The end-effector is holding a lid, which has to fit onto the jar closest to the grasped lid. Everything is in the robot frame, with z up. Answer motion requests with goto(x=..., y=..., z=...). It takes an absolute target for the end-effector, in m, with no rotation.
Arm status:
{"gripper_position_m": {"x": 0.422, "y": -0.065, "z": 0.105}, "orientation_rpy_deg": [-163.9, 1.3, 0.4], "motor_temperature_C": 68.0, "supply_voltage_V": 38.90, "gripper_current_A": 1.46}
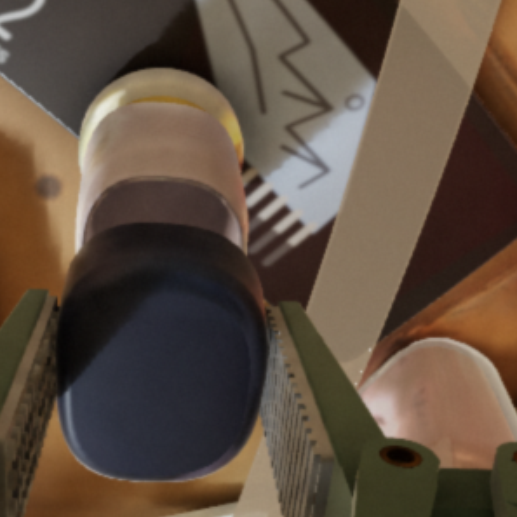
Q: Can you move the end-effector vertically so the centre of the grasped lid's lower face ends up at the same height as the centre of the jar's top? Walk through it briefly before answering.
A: Now at {"x": 0.422, "y": -0.065, "z": 0.105}
Move by {"x": 0.000, "y": 0.000, "z": -0.020}
x: 0.422 + 0.000 = 0.422
y: -0.065 + 0.000 = -0.065
z: 0.105 - 0.020 = 0.085
Answer: goto(x=0.422, y=-0.065, z=0.085)
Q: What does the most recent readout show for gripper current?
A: 1.46 A
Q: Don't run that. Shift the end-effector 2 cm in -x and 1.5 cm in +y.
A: goto(x=0.402, y=-0.050, z=0.105)
